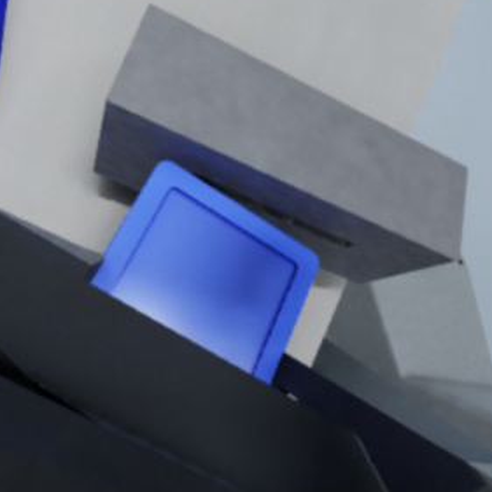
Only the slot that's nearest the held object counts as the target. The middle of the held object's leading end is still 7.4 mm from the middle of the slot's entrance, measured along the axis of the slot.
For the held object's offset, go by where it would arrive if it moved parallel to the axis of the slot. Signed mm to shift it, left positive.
-10.9 mm
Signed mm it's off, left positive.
10.9 mm
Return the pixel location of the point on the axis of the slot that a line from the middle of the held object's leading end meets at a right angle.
(269, 229)
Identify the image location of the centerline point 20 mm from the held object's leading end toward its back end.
(220, 257)
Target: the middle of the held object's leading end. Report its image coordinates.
(243, 209)
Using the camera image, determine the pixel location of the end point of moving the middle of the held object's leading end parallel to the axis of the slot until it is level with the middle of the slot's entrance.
(248, 192)
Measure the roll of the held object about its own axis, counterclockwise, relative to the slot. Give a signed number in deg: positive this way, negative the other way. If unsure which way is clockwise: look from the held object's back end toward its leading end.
-1
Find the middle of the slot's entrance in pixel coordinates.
(273, 212)
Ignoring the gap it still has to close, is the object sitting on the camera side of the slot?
Yes
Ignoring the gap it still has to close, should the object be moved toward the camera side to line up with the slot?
No
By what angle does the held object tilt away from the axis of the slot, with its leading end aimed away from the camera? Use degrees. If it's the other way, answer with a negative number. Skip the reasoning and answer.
+1
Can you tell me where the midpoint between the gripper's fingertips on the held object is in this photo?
(183, 318)
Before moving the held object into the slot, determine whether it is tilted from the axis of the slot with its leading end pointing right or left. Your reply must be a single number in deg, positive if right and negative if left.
+9
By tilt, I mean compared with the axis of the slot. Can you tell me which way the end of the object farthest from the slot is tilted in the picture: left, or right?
Left
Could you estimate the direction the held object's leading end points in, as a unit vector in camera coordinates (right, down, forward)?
[0.44, -0.84, 0.30]
